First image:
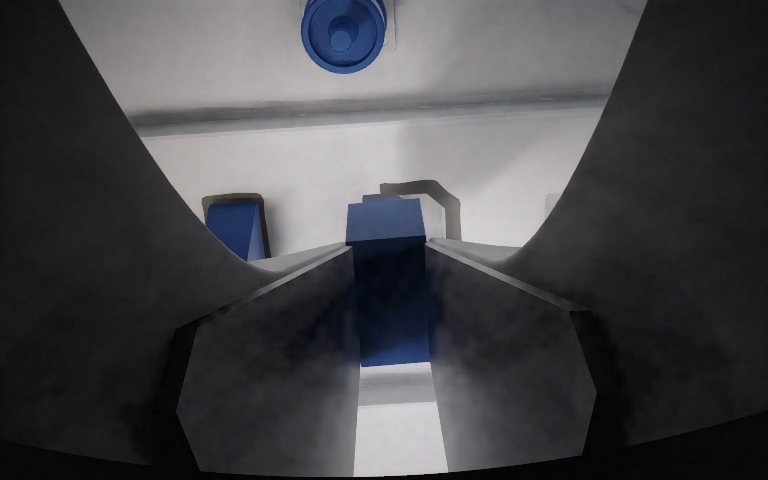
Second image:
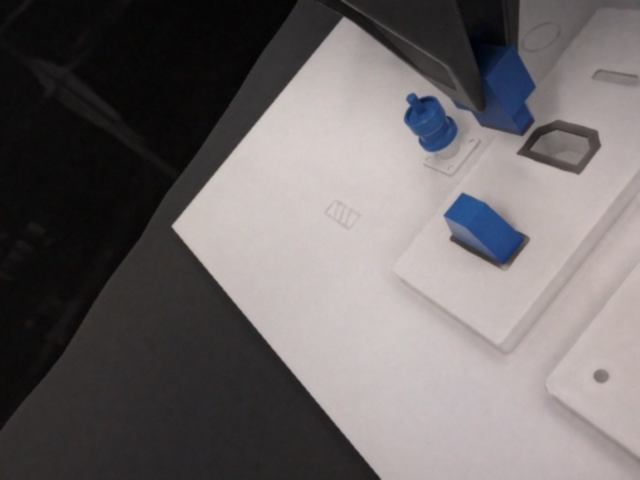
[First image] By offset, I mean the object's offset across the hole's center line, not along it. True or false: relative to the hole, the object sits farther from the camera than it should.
False
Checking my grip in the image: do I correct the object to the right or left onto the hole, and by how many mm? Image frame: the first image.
Right, 6 mm
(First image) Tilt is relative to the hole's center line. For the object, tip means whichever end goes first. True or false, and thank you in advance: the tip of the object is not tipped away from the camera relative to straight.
False
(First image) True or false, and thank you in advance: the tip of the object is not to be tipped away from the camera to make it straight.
True
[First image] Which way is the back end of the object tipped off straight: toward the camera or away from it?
The back end is tipped toward the camera.
